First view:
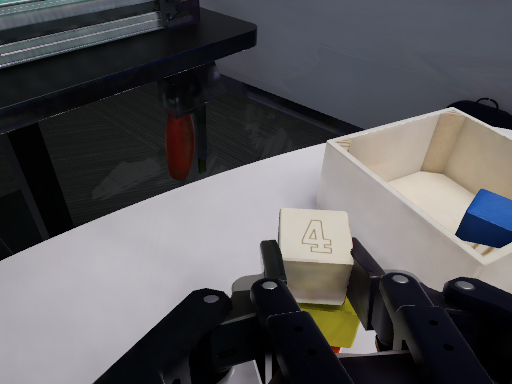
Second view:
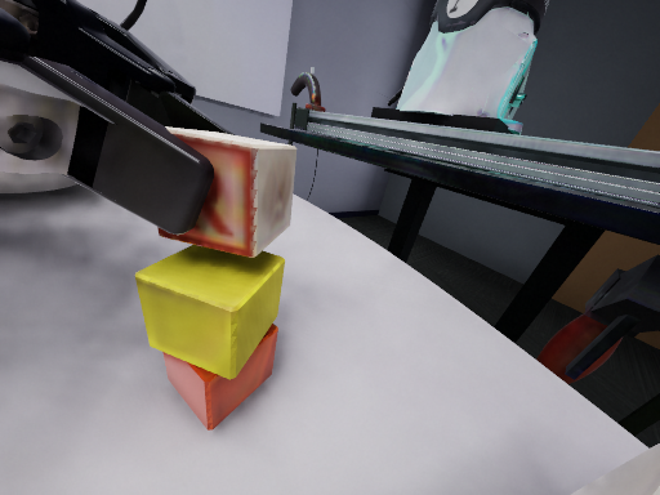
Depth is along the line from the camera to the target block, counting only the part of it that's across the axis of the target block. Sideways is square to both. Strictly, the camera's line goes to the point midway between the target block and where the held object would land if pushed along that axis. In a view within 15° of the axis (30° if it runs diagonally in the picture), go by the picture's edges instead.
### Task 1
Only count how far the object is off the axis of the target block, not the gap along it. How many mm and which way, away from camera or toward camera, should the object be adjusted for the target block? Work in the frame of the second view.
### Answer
9.7 mm toward the camera.

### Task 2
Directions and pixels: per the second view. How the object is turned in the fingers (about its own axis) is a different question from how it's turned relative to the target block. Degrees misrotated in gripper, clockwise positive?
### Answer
+7°

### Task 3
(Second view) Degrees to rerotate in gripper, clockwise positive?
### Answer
-7°

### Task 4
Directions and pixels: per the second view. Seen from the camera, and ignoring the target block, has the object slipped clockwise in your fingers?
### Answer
Yes

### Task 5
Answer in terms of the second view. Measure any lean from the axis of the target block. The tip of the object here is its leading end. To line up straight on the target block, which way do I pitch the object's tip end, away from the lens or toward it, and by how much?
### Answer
Away from the lens, 2°

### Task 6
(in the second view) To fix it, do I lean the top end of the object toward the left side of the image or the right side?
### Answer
Right side

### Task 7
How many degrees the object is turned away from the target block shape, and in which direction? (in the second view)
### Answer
4° counterclockwise

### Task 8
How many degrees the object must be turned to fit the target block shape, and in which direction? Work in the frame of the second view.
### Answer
4° clockwise

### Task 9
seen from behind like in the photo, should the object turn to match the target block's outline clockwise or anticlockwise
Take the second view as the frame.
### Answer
clockwise

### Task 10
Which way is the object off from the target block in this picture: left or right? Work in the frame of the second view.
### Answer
right

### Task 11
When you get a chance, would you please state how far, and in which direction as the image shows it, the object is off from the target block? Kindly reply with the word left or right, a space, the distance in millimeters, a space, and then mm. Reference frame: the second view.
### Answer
right 3.7 mm
